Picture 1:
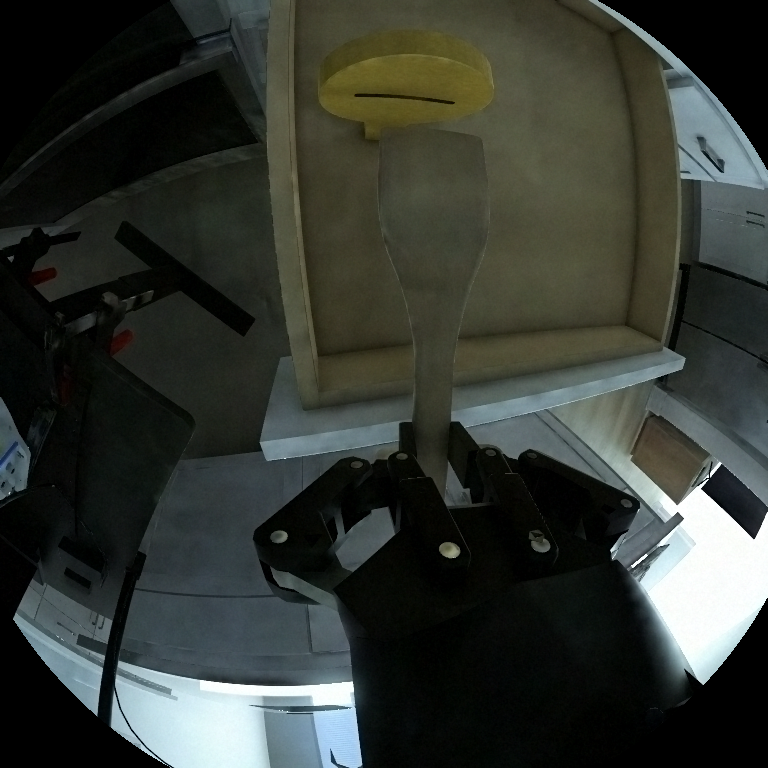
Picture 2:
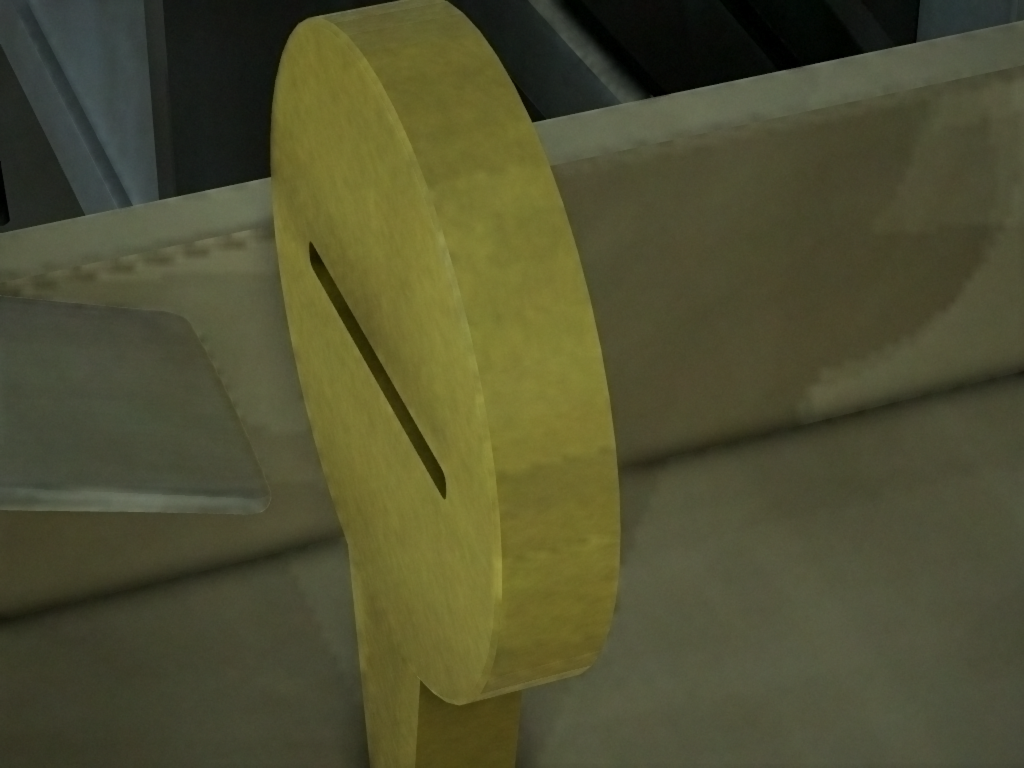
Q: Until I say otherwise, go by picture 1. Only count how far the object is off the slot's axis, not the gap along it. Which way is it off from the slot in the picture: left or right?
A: Right
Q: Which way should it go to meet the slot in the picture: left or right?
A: Left
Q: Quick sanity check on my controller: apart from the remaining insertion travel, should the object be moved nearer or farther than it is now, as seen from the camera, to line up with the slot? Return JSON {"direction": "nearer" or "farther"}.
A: {"direction": "farther"}
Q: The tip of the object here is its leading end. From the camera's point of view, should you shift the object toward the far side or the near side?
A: The far side
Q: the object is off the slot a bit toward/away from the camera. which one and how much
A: toward, 3 mm
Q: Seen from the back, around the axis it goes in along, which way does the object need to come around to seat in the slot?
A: Clockwise
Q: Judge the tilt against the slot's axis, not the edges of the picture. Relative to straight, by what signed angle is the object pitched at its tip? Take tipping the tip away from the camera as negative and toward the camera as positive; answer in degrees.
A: -15°
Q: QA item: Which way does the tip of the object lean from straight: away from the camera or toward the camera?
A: The tip leans 15° away from the camera.
